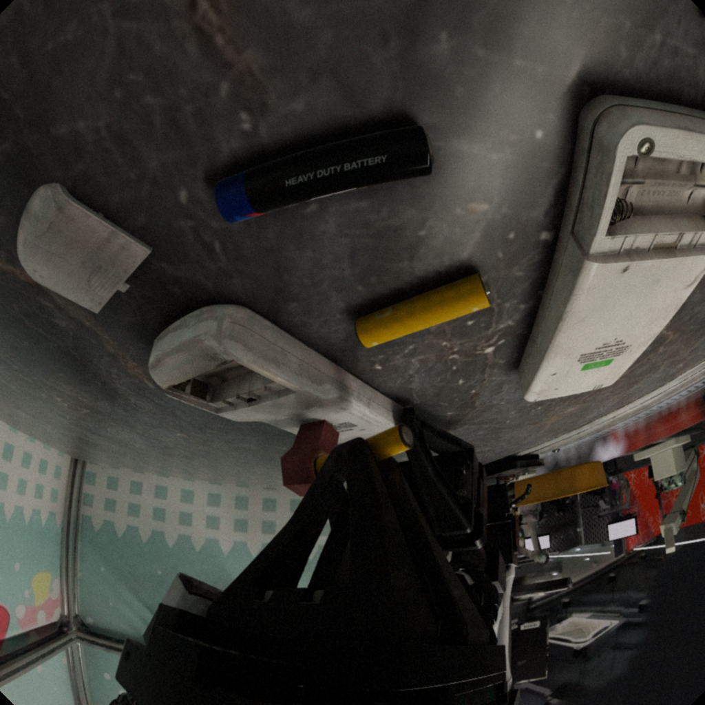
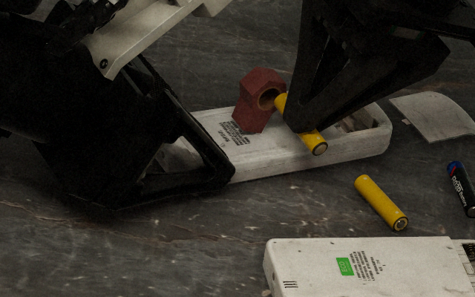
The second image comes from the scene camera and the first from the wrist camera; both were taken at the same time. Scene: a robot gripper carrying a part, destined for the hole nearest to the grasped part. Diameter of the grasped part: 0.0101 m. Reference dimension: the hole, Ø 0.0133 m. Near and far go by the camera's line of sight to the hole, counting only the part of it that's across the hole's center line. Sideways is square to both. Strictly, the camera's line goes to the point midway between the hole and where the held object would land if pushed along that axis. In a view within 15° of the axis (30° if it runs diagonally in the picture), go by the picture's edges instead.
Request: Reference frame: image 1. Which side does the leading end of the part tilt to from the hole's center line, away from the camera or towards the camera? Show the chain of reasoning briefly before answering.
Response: Leading end at (321, 469)
30 mm back along its center line: (378, 447)
If it were straight, that would be at (383, 461)
The difference has a component of 1.7 px towards the camera
At about 1.18 px/mm, that's 1.7 / 1.18 = 1.4 mm
Its tail end leans asin(1.4 / 30) = 3° that way, so its leading end points away from the camera
Answer: Away

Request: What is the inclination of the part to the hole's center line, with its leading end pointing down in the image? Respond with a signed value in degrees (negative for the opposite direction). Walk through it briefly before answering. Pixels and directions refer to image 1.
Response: Leading end at (321, 469)
30 mm back along its center line: (378, 447)
If it were straight, that would be at (383, 461)
The difference has a component of 14.6 px up in the image
At about 2.57 px/mm, that's 14.6 / 2.57 = 5.7 mm
Its tail end leans asin(5.7 / 30) = 11° that way, so its leading end points down in the image
Answer: 11

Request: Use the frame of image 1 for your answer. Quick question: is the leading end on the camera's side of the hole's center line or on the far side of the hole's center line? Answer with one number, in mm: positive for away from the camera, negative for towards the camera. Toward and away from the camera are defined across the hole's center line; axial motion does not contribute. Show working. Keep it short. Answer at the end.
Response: Image 1: leading end at (321, 469), hole at (322, 467)
Image 2: leading end at (280, 97), hole at (269, 98)
Let g be the gap along the axis, d the offset away from image 1's camera, and s the offset downward in image 1
s ≈ 0.5 mm
In image 1 it looks -0.6 mm out along the axis: 0.8 g + 0.6 d = -0.6
In image 2 it looks 3.7 mm out along the axis: 0.71 g - 0.35 d - 0.61 s = 3.7
Solving: g = 3.1 mm, d = -5.1 mm
Answer: -5.1

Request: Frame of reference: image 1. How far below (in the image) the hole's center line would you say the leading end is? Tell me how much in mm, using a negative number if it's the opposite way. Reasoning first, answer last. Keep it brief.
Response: Leading end at (321, 469), hole at (322, 467)
Gap along the axis ≈ 3.1 mm
Pushed straight in, it lands at (316, 469)
Its miss has a component of 1.2 px down in the image
Scale that way ≈ 2.23 px/mm
Offset = 1.2 / 2.23 = 0.5 mm
Answer: 0.5
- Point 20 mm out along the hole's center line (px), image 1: (361, 463)
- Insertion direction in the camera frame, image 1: [-0.84, 0.28, 0.46]
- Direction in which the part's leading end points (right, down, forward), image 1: [-0.78, 0.46, 0.43]
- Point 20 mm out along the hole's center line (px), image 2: (286, 117)
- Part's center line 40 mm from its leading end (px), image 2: (317, 145)
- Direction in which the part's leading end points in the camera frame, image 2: [-0.50, -0.67, 0.55]
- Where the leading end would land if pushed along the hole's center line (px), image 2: (277, 94)

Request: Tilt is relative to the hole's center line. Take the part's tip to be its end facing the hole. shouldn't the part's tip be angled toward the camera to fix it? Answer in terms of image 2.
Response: no
